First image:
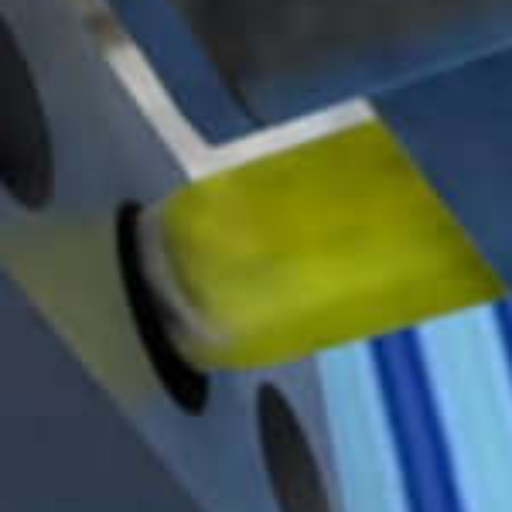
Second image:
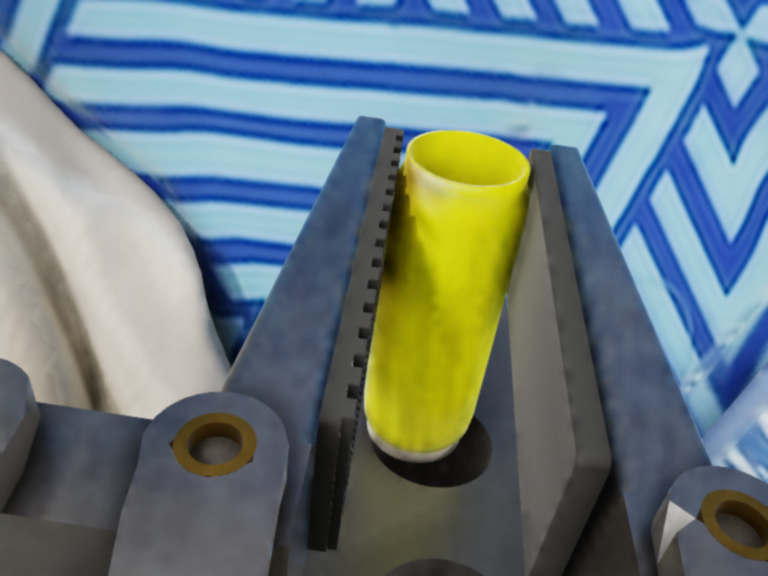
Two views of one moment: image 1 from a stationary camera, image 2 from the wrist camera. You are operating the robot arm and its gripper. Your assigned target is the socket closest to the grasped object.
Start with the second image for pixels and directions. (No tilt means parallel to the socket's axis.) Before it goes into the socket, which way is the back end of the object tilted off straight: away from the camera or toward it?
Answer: The back end is tilted 4° toward the camera.

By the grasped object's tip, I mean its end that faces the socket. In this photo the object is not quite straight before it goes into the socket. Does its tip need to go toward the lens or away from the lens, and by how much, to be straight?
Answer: Toward the lens, 4°

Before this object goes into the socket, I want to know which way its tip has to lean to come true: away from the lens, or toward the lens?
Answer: Toward the lens

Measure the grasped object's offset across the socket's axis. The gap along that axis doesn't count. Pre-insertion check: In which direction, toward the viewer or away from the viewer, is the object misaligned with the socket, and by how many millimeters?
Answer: Away from the viewer, 1.7 mm

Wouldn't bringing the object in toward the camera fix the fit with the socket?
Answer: Yes

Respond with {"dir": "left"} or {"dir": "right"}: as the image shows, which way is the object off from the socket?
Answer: {"dir": "left"}
